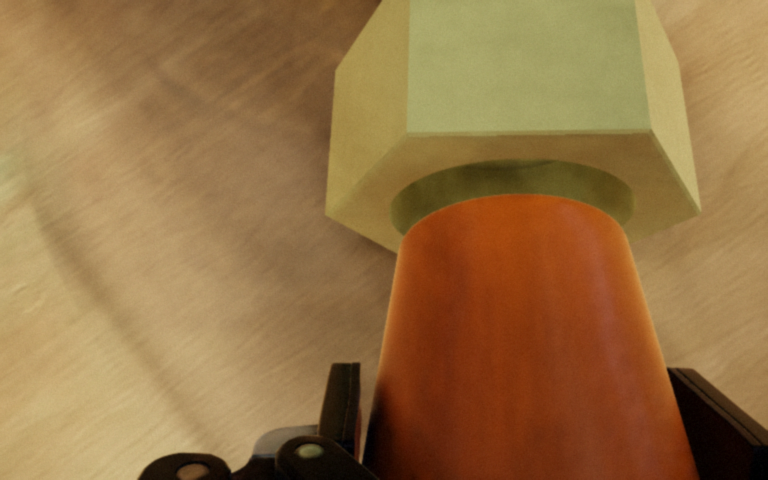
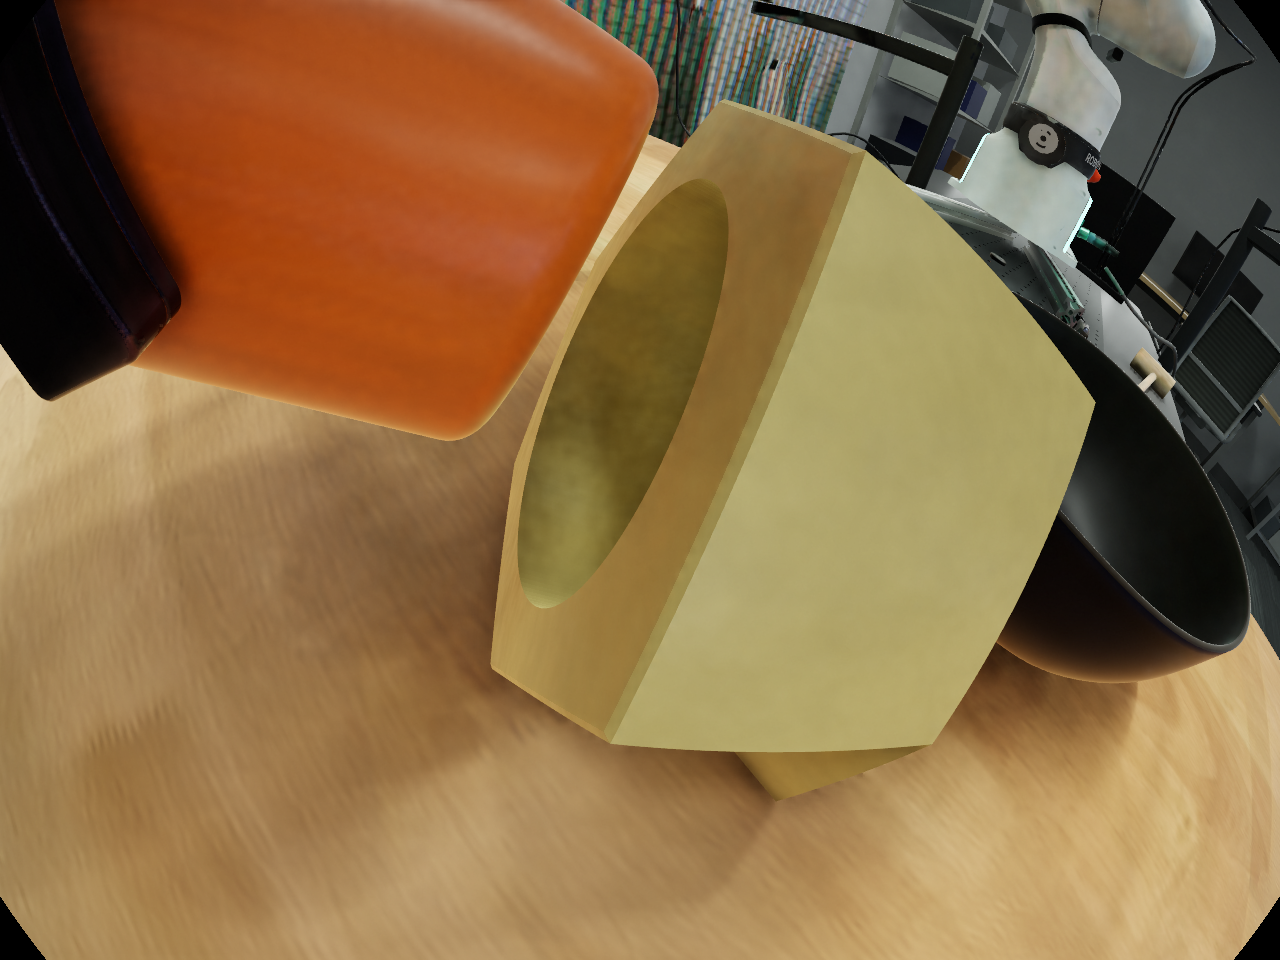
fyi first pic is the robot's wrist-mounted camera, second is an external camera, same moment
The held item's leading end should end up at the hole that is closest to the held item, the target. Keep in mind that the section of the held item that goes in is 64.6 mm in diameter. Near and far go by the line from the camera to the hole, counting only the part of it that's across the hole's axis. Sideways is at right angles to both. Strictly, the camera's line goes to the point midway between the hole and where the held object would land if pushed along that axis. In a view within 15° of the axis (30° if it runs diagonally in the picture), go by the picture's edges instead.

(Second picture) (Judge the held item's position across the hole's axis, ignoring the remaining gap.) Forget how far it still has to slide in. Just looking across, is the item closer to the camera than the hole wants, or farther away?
closer
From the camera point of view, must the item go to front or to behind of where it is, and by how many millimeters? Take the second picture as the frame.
To behind, 5.3 mm
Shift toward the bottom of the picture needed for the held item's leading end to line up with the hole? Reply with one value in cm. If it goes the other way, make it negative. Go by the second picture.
1.48
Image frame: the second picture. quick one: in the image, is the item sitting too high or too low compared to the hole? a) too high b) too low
a
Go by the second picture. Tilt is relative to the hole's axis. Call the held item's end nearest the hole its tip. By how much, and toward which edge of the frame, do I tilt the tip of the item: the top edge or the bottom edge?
3.3° toward the top edge
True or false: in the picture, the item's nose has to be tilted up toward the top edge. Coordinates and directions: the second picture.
True
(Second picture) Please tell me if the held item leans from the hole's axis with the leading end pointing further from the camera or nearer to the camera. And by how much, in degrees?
further, 2.1°
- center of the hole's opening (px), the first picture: (508, 216)
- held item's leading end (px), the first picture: (509, 240)
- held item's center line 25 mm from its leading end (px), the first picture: (514, 334)
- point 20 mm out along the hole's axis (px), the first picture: (510, 282)
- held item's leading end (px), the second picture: (555, 255)
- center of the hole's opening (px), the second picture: (595, 382)
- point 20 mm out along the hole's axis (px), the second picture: (472, 335)
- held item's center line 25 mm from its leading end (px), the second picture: (390, 182)
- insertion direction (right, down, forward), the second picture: [0.87, 0.30, 0.38]
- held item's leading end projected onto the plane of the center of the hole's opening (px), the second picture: (643, 294)
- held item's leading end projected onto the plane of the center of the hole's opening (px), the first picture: (507, 192)
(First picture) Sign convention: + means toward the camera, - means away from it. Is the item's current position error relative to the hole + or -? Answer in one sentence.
The error is +.
